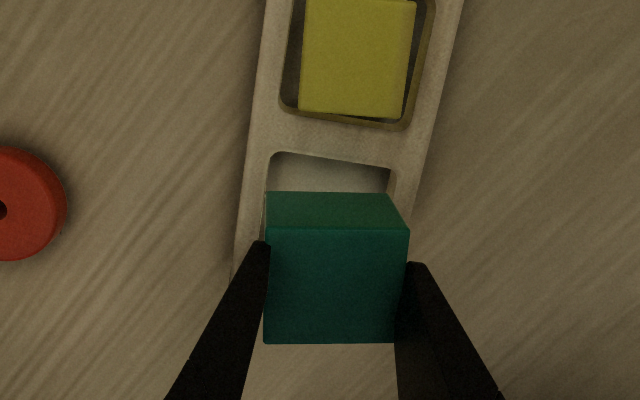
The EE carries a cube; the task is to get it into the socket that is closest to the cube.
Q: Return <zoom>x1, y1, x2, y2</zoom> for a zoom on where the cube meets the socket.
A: <zoom>190, 110, 460, 380</zoom>
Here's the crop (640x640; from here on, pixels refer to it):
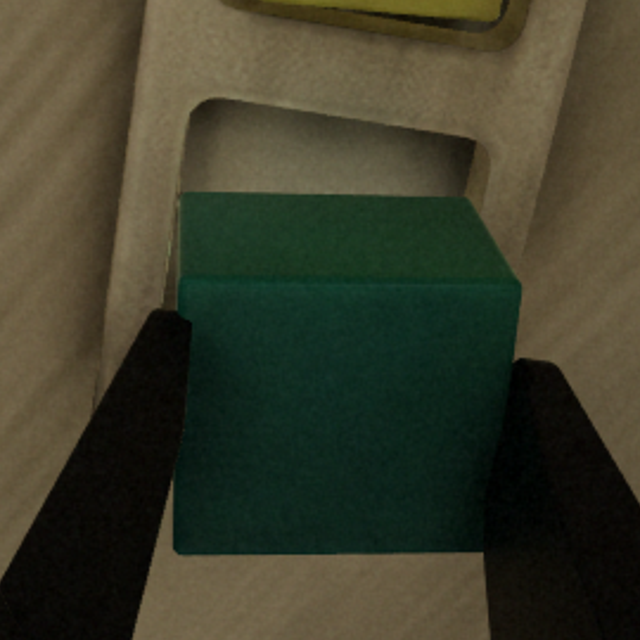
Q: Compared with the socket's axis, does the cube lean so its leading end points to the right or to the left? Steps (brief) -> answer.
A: Leading end at (318, 317)
20 mm back along its center line: (338, 402)
If it were straight, that would be at (325, 396)
The difference has a component of 12.0 px to the right
At about 9.67 px/mm, that's 12.0 / 9.67 = 1.2 mm
Its back end leans asin(1.2 / 20) = 3° that way, so its leading end points to the left
Final answer: Left
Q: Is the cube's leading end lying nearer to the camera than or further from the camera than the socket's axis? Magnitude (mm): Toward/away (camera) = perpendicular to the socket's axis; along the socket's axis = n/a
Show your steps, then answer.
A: Leading end at (318, 317), socket at (318, 258)
Gap along the axis ≈ 19.3 mm
Pushed straight in, it lands at (313, 258)
Its miss has a component of 0.7 px nearer to the camera
Scale that way ≈ 7.01 px/mm
Offset = 0.7 / 7.01 = 0.1 mm
Final answer: Nearer, 0.1 mm
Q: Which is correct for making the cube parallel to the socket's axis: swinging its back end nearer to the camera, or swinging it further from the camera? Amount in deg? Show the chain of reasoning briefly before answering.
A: If it were straight, the cube would be seen about 24° from end-on
It's seen about 27° from end-on
Its back end leans 27 - 24 = 3° further from the camera, so its leading end points nearer to the camera
Final answer: Nearer, 3°
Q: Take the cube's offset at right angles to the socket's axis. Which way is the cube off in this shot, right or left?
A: It's off to the left.
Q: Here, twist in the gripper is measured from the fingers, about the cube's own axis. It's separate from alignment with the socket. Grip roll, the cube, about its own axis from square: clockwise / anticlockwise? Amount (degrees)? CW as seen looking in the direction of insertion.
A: Anticlockwise, 8°
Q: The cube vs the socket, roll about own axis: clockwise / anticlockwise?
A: Anticlockwise
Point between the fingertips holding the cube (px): (332, 360)
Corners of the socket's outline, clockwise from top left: (190, 91), (497, 142), (434, 410), (149, 369)
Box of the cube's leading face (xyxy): [173, 187, 471, 434]
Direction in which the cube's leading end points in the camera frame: [-0.09, -0.36, 0.93]
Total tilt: 4°
